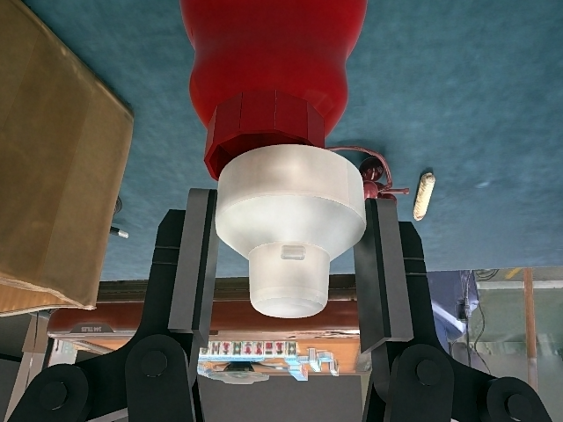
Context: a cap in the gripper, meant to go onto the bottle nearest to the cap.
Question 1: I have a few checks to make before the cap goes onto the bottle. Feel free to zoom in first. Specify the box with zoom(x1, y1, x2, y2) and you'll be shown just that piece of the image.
zoom(100, 82, 440, 422)
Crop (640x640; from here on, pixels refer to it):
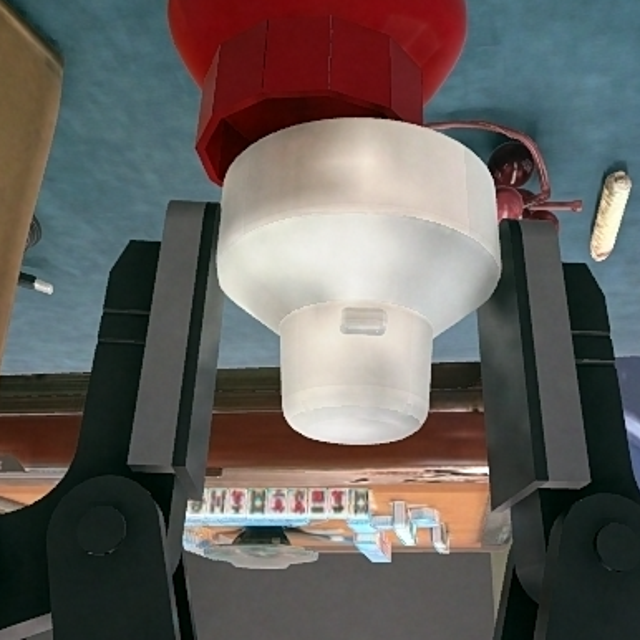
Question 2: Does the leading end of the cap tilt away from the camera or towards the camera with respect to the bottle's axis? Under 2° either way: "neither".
neither
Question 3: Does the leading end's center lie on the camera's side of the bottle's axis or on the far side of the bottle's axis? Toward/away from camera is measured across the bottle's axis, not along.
Far side
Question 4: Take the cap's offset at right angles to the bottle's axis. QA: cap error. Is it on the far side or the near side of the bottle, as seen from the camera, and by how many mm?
Far side, 2.1 mm
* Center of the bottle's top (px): (311, 160)
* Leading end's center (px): (358, 198)
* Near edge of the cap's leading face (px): (365, 115)
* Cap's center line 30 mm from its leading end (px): (355, 385)
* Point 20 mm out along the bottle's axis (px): (305, 277)
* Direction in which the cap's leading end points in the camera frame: [0.02, -0.88, 0.47]
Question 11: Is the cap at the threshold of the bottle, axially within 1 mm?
No
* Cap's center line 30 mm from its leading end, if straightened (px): (355, 386)
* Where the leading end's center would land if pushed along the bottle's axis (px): (358, 169)
